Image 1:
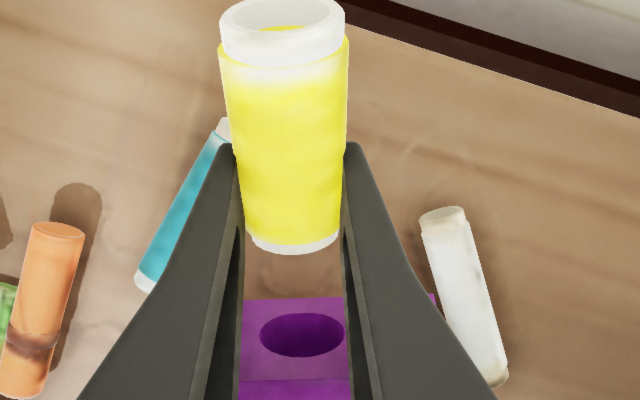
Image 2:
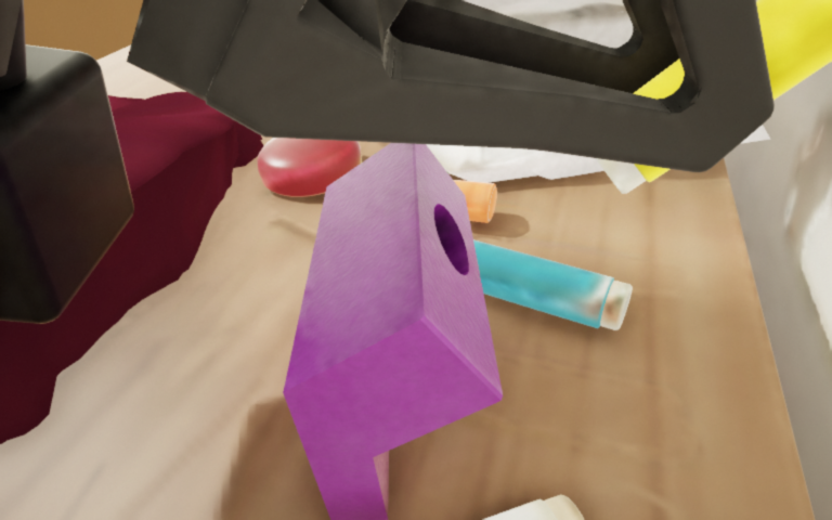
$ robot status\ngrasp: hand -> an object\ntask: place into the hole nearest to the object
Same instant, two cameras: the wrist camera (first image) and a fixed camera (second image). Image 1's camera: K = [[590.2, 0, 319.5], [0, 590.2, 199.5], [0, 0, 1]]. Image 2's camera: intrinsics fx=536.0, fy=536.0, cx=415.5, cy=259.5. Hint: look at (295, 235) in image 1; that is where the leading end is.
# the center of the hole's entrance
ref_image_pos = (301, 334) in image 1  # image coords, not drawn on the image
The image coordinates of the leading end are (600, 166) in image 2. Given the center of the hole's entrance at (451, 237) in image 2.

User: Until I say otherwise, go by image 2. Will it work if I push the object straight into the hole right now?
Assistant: Not yet. Swing the object's back end 6° down in the image and 5° farther from the camera, pivoting on its leading end. Move the object 2.7 mm up in the image and 1.6 mm closer to the camera. Then guide it straight in.
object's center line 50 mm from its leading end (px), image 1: (279, 44)
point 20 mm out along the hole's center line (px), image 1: (297, 284)
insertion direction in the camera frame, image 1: [0.03, 0.73, 0.68]
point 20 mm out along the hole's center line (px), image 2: (534, 189)
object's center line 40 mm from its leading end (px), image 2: (809, 17)
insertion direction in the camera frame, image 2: [-0.81, 0.47, 0.34]
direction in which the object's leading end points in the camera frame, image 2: [-0.73, 0.55, 0.41]
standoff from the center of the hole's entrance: 32.9 mm
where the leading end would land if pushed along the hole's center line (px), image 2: (459, 247)
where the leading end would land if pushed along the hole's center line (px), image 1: (302, 324)
